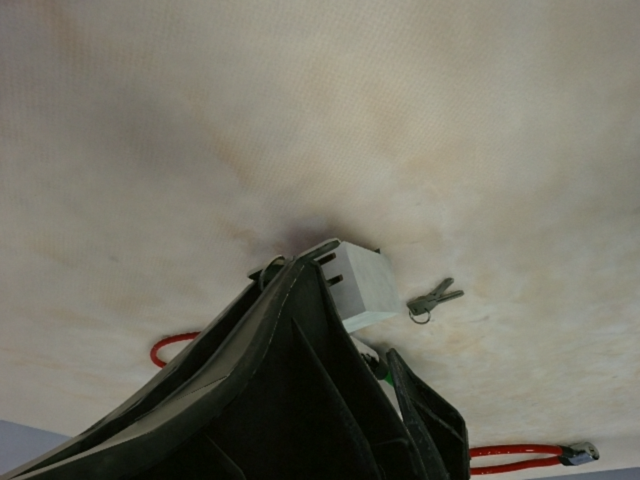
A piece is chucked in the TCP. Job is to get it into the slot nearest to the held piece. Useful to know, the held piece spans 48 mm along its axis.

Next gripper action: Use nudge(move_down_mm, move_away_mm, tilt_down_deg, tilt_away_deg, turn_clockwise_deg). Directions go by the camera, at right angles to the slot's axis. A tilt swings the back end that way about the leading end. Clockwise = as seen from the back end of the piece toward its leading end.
nudge(-0.1, 3.0, 6, -3, 0)
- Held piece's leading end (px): (328, 286)
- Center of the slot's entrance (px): (324, 285)
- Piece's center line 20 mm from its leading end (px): (302, 277)
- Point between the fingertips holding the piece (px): (274, 264)
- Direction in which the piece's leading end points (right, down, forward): [0.58, 0.28, 0.77]
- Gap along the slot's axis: 1.0 mm
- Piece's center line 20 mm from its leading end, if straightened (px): (303, 282)
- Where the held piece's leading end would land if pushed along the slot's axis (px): (329, 286)
